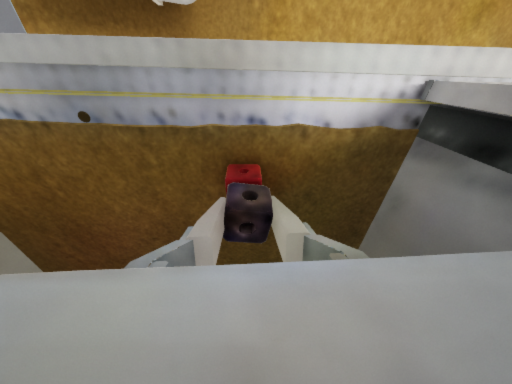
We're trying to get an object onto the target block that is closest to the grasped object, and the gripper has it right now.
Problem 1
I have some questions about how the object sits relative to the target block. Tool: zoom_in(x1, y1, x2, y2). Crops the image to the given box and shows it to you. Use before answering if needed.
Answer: zoom_in(190, 150, 290, 250)
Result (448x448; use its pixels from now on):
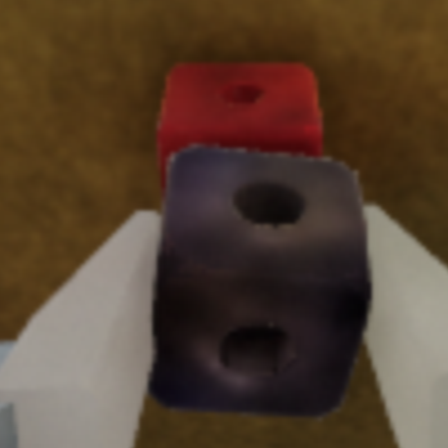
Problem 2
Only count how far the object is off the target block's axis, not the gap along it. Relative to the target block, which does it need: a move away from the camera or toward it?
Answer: away
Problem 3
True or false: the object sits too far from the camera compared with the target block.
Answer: False
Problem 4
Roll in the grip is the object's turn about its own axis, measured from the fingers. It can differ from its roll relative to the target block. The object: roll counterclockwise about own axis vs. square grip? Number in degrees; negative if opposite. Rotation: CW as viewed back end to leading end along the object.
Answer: -9
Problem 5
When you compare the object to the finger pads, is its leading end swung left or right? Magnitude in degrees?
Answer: 0 deg
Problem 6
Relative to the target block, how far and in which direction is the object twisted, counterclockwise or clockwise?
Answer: It's twisted 8° clockwise.
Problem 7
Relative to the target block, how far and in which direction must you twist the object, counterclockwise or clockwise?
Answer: Twist it 8° counterclockwise.
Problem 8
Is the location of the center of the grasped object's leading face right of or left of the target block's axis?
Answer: right
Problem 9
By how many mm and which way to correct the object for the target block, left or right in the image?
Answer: 2 mm left
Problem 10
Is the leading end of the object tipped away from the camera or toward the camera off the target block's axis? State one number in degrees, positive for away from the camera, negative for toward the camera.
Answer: -2
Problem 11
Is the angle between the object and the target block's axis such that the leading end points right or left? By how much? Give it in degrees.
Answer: 0 deg
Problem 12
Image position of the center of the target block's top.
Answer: x=241, y=202
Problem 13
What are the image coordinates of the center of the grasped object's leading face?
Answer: x=253, y=220
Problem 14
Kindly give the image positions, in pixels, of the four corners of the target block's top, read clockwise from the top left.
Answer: x=158, y=135, x=321, y=134, x=315, y=261, x=169, y=263
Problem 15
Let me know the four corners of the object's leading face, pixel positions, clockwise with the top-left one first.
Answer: x=173, y=137, x=355, y=157, x=322, y=290, x=160, y=277
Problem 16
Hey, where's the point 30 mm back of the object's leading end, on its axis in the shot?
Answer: x=256, y=332
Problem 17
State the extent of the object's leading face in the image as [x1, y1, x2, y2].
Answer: [160, 137, 355, 290]
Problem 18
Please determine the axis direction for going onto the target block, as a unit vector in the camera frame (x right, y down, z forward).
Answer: [-0.06, -0.55, 0.83]
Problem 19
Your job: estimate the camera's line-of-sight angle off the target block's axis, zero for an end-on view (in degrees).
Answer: 34 deg
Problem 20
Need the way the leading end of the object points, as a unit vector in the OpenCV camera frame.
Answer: [-0.06, -0.58, 0.81]
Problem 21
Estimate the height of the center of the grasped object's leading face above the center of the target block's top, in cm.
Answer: 1.2 cm
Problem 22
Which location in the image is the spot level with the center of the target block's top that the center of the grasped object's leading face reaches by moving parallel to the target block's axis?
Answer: x=252, y=187
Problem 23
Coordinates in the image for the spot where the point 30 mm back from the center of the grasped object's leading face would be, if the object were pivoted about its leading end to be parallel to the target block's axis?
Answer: x=255, y=327
